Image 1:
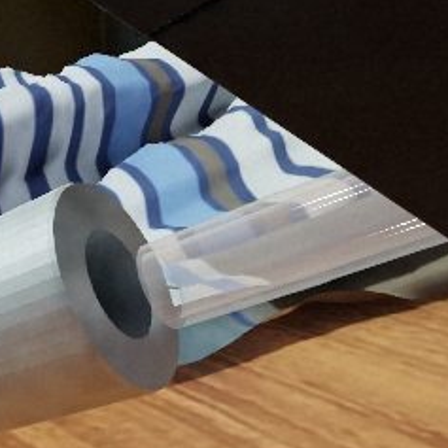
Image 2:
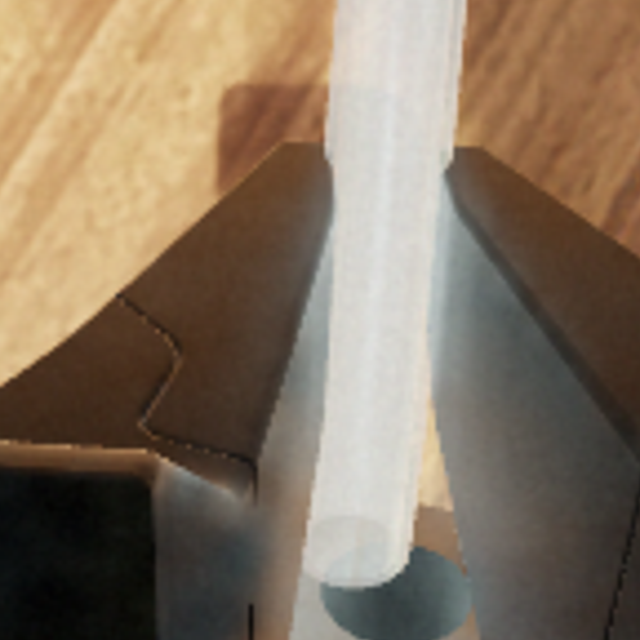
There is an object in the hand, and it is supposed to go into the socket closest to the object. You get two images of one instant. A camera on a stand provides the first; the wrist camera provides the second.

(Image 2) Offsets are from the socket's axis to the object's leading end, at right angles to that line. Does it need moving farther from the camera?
No.
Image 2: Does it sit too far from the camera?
Yes.
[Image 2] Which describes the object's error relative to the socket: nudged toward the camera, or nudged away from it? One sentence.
It's nudged away from the camera.
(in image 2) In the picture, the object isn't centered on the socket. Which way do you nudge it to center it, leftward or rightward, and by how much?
Rightward, 5 mm
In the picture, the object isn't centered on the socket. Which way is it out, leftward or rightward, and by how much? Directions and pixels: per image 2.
Leftward, 5 mm
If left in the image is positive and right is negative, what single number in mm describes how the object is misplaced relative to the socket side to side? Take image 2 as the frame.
+5 mm
